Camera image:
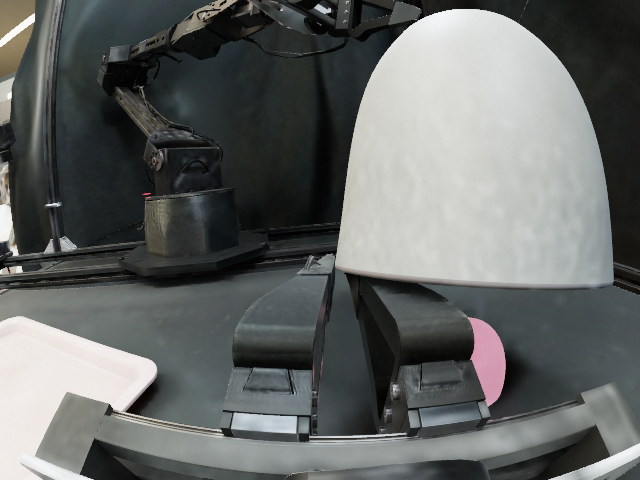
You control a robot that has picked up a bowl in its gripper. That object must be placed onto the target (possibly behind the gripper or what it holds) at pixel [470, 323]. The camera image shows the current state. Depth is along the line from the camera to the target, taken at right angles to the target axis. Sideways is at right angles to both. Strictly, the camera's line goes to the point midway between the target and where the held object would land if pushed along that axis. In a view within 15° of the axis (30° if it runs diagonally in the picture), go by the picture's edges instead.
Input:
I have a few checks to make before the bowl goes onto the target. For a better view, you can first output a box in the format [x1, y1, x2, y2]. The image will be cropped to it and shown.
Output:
[240, 90, 630, 480]
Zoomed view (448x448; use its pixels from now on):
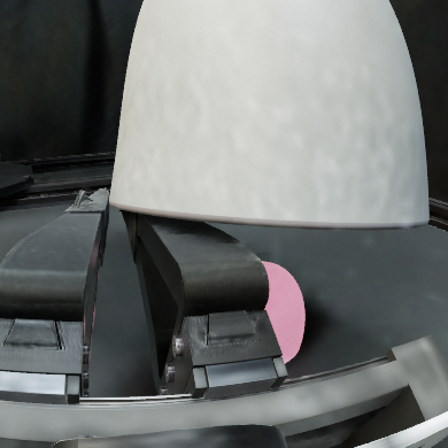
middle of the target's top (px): (264, 267)
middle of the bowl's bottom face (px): (268, 214)
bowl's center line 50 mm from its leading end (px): (271, 86)
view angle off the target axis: 64 degrees
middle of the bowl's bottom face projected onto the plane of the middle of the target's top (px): (263, 270)
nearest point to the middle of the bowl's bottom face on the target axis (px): (269, 212)
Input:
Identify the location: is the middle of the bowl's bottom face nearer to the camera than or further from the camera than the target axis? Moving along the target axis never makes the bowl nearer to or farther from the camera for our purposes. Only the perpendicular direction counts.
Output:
nearer
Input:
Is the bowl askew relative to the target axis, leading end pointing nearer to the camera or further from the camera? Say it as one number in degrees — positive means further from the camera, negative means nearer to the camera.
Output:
-15
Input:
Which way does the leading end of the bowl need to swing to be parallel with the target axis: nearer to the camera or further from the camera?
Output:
further
